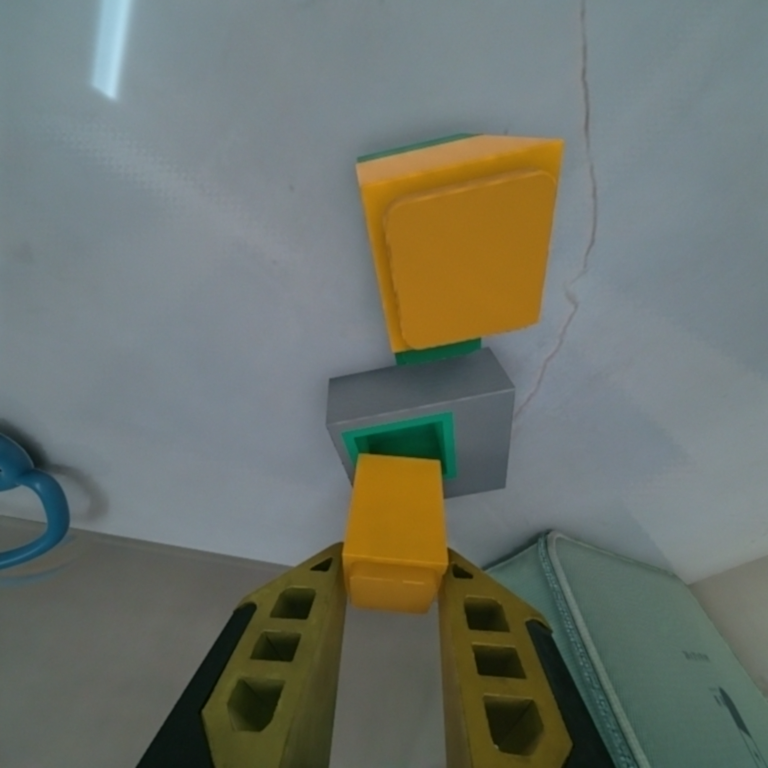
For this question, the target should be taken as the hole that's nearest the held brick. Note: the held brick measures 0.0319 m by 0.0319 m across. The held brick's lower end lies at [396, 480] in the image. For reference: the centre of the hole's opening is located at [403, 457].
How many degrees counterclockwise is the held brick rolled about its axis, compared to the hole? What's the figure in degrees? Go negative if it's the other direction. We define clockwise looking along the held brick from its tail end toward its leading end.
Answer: -13

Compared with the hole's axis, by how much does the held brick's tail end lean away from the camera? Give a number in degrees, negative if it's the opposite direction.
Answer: -1
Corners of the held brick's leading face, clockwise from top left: [359, 453], [440, 460], [429, 504], [359, 498]
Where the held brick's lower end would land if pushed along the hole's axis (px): [394, 467]

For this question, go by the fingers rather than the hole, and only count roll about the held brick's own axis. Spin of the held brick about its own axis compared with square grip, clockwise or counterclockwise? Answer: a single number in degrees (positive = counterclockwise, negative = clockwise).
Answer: -5
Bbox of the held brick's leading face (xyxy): [359, 453, 440, 504]

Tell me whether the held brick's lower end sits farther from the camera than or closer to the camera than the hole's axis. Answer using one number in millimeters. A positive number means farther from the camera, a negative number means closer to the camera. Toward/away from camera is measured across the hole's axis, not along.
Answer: 6.2

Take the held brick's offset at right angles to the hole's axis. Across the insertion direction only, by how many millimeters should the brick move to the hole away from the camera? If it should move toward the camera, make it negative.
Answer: -6.2 mm
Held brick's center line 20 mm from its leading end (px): [394, 526]
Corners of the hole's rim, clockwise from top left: [353, 437], [442, 420], [447, 474], [371, 487]
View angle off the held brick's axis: 55°

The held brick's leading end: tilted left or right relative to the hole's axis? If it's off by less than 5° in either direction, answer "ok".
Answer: Right
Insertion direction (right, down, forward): [-0.09, -0.62, 0.78]
